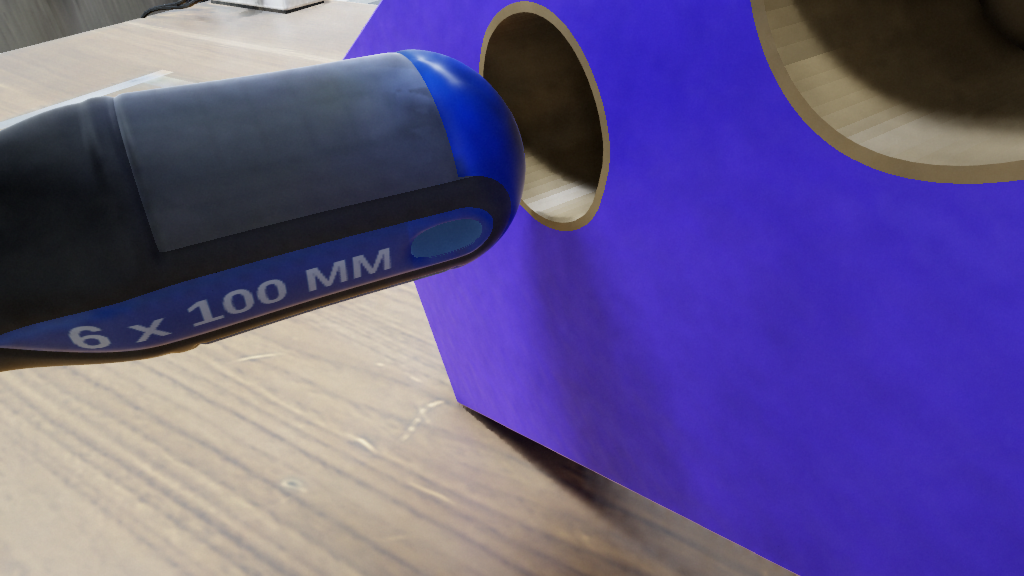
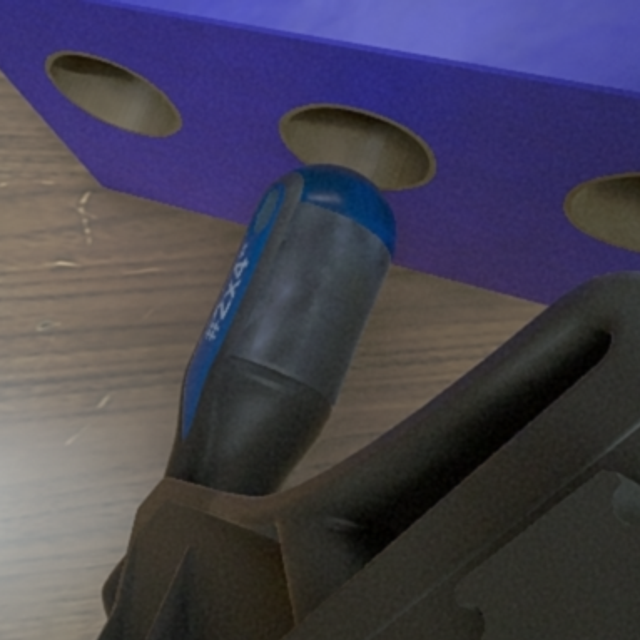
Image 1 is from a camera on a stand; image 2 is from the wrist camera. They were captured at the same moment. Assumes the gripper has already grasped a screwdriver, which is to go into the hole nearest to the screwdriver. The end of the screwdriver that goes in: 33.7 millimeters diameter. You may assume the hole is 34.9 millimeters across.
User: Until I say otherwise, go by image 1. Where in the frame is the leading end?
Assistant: (506, 145)

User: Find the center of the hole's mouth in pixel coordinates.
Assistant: (536, 124)

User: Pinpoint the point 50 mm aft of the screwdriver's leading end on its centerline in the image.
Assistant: (179, 222)

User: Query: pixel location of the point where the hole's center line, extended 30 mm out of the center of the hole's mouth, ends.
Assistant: (370, 174)

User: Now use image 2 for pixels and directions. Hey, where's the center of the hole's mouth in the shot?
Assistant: (355, 150)

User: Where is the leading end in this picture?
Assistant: (346, 179)

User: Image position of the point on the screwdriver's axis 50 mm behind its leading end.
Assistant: (266, 371)

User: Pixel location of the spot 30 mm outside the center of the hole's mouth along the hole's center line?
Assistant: (313, 267)

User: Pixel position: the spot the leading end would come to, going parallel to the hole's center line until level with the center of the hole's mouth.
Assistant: (355, 154)

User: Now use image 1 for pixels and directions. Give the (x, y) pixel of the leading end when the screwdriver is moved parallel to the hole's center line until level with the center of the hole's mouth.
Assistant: (539, 135)

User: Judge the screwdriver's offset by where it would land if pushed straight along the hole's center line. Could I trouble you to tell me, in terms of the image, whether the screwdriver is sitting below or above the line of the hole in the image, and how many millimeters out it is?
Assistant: Below, 1.9 mm

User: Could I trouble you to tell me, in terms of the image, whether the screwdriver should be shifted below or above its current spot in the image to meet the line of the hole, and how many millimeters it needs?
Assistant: Above, 1.9 mm

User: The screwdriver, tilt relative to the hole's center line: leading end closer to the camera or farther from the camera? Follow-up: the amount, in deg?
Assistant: Closer, 2 degrees

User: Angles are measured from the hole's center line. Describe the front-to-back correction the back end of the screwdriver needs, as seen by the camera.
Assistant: Leaning toward the camera

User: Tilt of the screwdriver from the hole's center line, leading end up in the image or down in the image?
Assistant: Down

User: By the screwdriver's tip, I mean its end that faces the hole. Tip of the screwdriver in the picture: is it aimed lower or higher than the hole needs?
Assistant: lower

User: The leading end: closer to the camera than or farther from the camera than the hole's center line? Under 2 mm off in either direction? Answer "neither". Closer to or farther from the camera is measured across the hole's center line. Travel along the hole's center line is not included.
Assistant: neither

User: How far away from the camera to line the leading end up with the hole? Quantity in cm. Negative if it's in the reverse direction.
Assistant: 0.00

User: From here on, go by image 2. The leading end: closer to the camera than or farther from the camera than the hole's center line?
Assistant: Farther

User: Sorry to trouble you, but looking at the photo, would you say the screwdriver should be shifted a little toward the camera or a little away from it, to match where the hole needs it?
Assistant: toward
